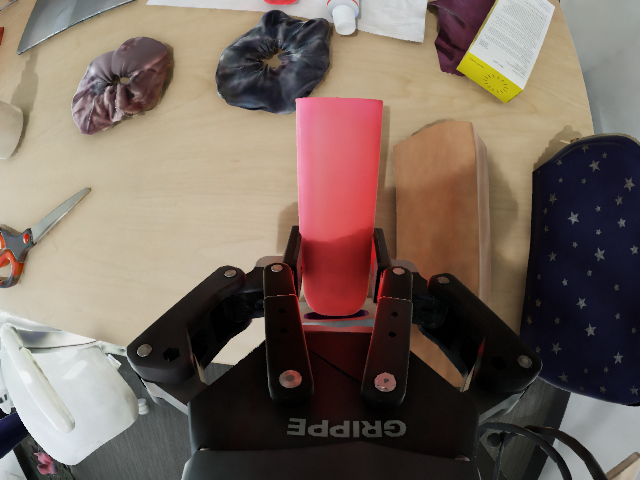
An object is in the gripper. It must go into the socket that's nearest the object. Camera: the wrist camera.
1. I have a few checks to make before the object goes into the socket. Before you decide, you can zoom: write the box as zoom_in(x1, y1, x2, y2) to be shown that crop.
zoom_in(190, 130, 470, 410)
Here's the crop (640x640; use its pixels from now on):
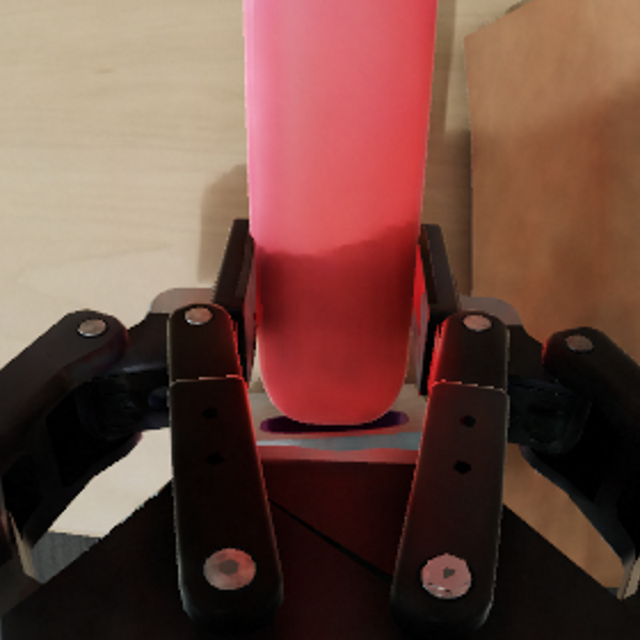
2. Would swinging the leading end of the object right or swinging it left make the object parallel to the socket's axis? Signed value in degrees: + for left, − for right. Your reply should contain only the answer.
-4
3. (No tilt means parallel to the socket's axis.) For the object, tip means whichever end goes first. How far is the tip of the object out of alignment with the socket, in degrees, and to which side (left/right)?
4 degrees, left
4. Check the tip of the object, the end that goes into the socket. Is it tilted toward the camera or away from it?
Away from it
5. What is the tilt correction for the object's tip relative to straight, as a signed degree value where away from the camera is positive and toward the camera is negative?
-19°
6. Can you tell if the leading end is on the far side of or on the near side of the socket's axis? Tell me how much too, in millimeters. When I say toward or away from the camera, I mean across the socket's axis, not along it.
Unclear from this view: probably between 11.0 mm to the near side and 0.0 mm. I'd look again from closer, or from another side.
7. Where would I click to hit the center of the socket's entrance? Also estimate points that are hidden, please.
x=334, y=421
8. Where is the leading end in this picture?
x=333, y=414
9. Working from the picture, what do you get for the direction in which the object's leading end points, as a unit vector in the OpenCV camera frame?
[-0.01, 0.94, 0.34]
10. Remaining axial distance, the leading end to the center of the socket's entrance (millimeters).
3.6 mm
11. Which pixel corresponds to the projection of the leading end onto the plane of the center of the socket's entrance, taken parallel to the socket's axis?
x=333, y=428
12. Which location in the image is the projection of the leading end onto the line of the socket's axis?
x=333, y=408
